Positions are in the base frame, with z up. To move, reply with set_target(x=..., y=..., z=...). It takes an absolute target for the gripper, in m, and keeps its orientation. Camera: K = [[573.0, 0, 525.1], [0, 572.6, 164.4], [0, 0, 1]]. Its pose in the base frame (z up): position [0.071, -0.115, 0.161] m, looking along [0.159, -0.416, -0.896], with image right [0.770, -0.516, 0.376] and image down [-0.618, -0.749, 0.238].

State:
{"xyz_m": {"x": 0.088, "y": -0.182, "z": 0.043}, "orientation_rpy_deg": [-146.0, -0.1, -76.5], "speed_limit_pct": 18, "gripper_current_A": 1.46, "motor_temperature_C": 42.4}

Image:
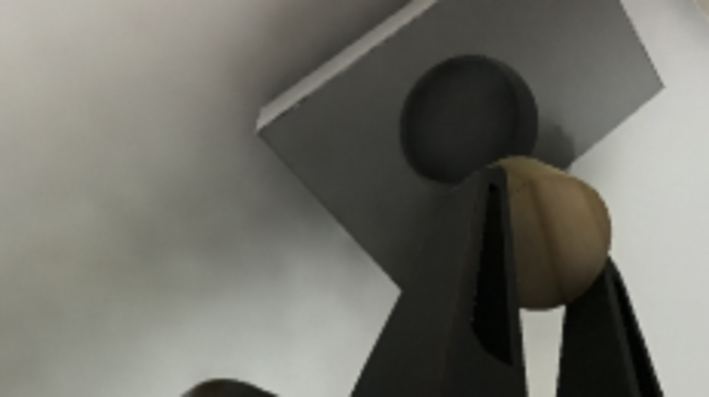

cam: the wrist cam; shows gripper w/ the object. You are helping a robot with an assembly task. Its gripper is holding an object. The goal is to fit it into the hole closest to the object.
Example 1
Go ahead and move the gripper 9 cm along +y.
set_target(x=0.088, y=-0.092, z=0.043)
